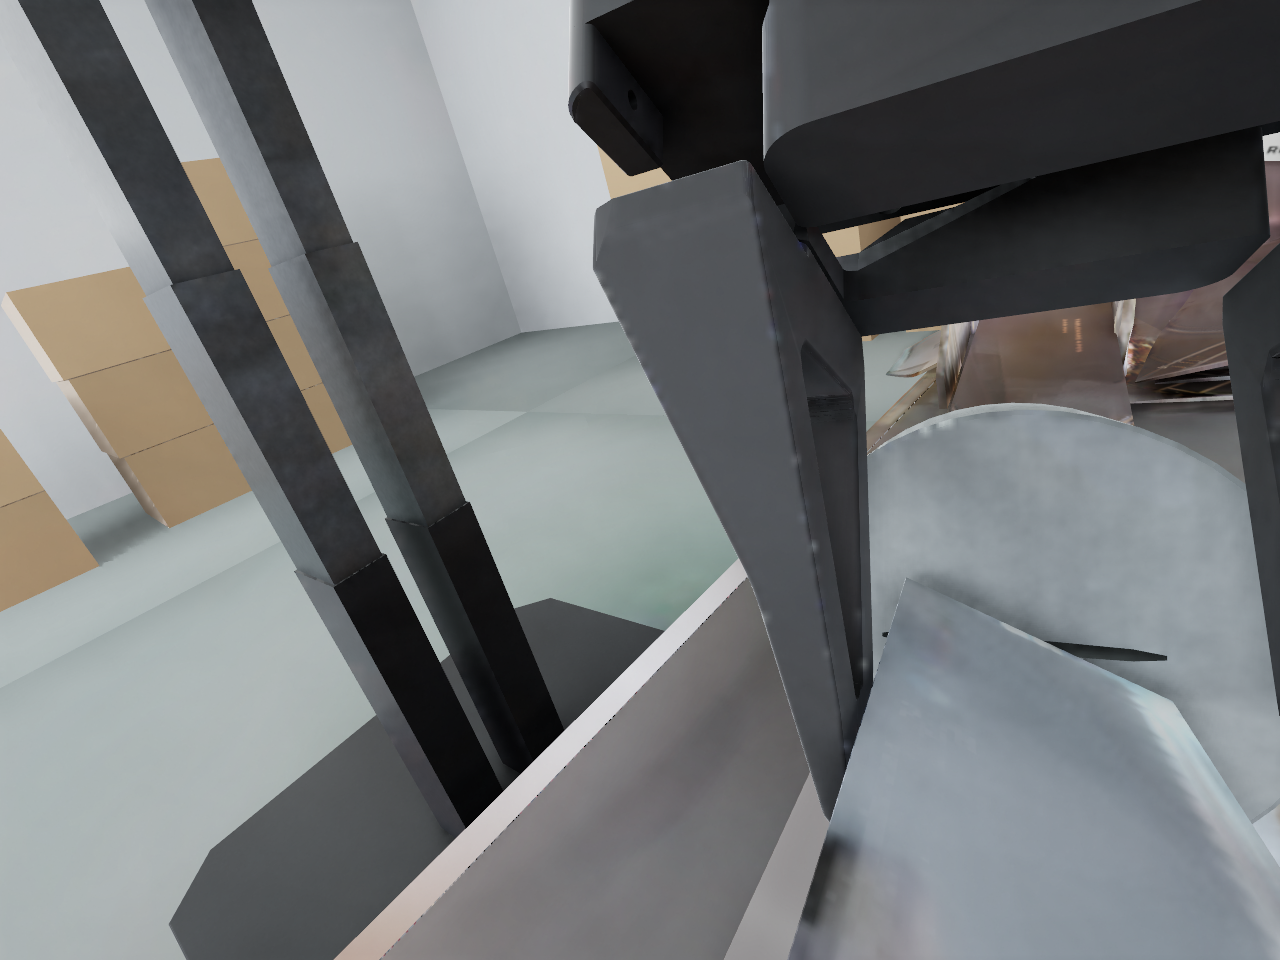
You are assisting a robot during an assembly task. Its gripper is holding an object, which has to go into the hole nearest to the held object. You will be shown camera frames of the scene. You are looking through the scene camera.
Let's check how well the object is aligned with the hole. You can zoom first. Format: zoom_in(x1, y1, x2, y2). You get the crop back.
zoom_in(720, 400, 1280, 960)
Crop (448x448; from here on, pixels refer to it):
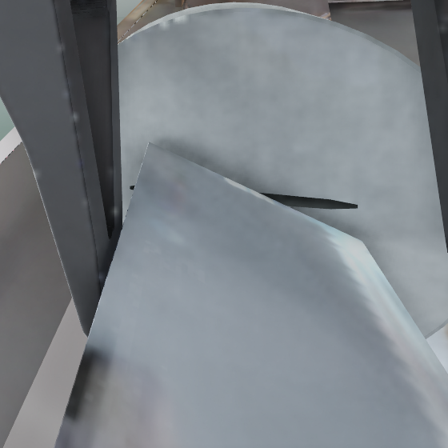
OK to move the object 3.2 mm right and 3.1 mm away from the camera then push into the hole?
Not yet. That move goes the wrong way. Move the object 3.2 mm left and 3.1 mm away from the camera. Then push it straight in.
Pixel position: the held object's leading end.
[246, 188]
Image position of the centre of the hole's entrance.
[232, 196]
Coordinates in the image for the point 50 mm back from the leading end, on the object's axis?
[275, 305]
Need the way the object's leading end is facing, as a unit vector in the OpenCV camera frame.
[0.46, -0.14, 0.87]
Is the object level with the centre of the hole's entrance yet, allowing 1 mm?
No
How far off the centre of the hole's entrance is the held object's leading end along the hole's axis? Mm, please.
3.1 mm
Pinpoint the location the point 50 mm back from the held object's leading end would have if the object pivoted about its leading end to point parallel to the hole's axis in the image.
[272, 306]
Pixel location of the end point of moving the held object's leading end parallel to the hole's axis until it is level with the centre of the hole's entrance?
[245, 183]
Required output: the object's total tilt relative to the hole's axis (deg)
1°
